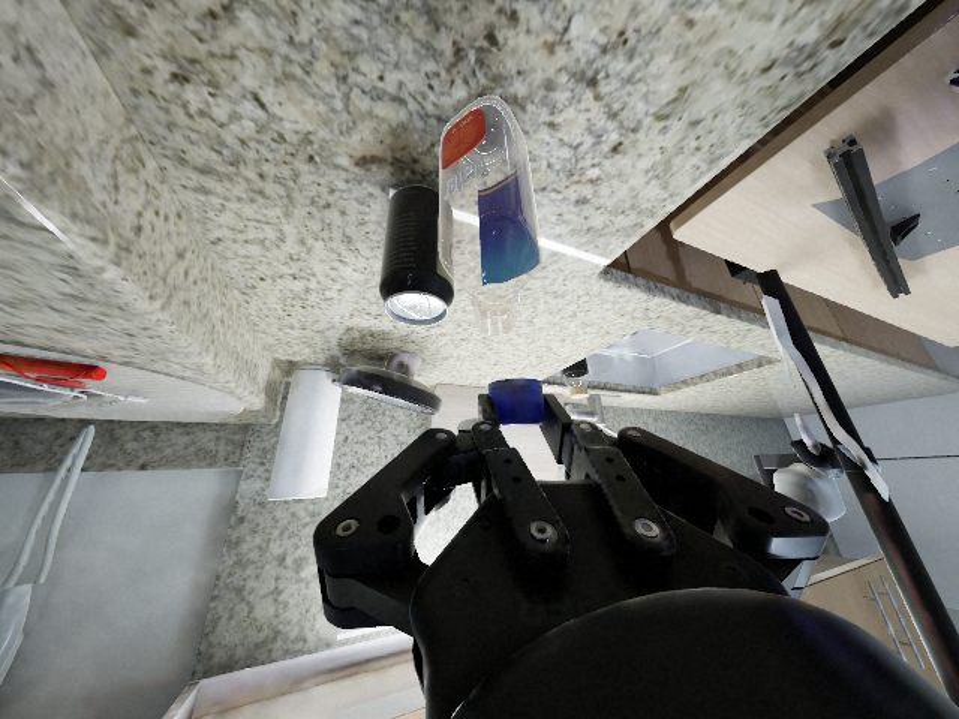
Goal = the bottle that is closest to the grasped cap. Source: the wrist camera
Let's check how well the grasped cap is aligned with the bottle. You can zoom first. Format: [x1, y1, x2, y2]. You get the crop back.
[410, 230, 610, 430]
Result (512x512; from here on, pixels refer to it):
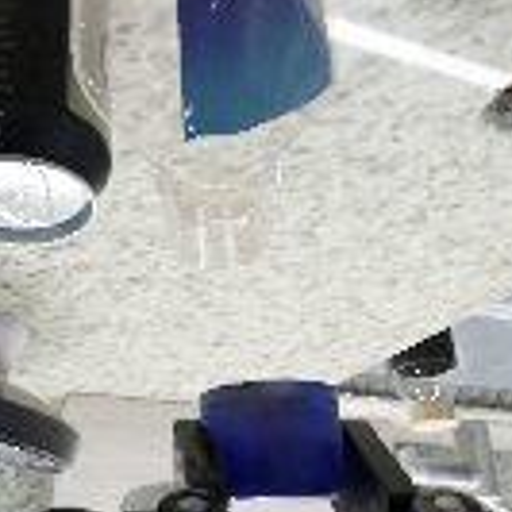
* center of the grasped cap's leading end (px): (267, 393)
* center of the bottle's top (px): (221, 247)
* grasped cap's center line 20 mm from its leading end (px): (273, 486)
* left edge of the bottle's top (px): (167, 252)
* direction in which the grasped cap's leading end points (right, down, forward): [-0.03, -0.96, 0.29]
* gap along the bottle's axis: 35.9 mm
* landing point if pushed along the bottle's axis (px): (254, 249)

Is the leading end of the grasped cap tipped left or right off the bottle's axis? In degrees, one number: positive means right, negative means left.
+1

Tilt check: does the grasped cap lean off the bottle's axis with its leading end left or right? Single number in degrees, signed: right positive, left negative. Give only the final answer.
+1

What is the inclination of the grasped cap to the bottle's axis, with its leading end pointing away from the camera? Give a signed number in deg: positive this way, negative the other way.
-5
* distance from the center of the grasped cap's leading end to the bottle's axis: 8.2 mm
